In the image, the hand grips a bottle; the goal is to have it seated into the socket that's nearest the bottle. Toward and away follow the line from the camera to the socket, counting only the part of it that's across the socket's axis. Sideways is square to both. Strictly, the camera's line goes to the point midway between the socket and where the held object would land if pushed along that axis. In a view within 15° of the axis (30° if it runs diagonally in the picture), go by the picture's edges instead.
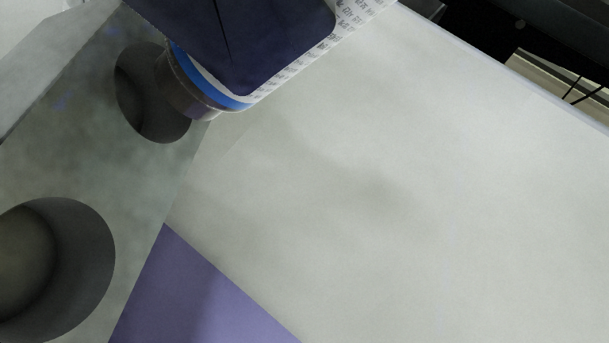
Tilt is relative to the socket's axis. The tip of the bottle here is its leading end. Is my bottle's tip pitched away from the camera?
Yes.
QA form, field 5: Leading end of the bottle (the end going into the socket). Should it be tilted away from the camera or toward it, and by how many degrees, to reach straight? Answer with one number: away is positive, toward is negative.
-2°
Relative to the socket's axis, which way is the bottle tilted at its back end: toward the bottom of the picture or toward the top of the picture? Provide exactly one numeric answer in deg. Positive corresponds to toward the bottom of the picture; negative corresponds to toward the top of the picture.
-22
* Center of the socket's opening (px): (159, 93)
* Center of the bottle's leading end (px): (189, 87)
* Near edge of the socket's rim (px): (117, 102)
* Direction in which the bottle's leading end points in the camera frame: [-0.76, 0.40, 0.52]
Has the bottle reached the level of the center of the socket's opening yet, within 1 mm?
No
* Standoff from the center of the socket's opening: 9.8 mm
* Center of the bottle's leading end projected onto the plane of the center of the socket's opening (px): (159, 93)
